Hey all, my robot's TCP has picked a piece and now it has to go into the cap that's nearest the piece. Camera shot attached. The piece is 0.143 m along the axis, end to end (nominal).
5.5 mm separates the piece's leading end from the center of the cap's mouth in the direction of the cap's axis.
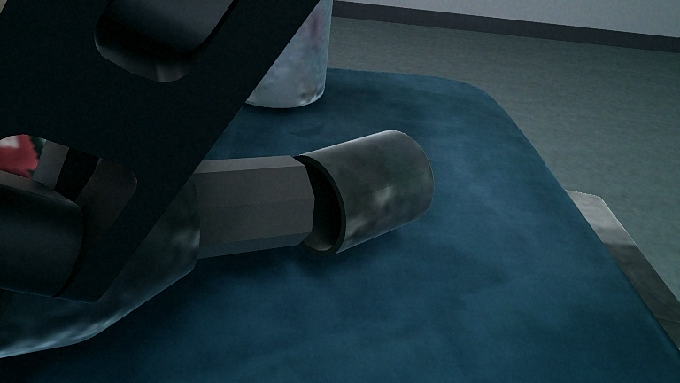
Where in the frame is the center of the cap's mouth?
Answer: [310, 206]
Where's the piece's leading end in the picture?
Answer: [294, 200]
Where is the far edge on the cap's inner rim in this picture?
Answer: [287, 214]
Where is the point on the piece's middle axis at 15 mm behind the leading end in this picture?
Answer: [237, 205]
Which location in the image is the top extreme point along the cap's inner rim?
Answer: [296, 163]
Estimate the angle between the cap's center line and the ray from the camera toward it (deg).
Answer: 55
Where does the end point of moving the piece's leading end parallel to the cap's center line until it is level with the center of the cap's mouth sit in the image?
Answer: [311, 194]
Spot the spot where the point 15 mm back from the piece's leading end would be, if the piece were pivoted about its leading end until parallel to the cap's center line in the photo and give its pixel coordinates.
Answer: [244, 216]
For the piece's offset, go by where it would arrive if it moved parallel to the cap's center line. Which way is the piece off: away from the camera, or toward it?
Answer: toward
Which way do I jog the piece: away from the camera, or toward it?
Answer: away
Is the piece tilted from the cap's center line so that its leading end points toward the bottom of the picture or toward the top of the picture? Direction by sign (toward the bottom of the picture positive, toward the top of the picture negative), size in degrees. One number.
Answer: 11
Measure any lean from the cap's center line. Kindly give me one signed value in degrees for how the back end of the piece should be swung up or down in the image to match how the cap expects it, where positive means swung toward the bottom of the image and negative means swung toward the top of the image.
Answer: +11°
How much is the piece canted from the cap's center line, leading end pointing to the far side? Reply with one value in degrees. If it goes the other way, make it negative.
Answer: -7
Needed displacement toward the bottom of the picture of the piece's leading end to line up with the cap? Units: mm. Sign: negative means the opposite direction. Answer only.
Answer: 3.0
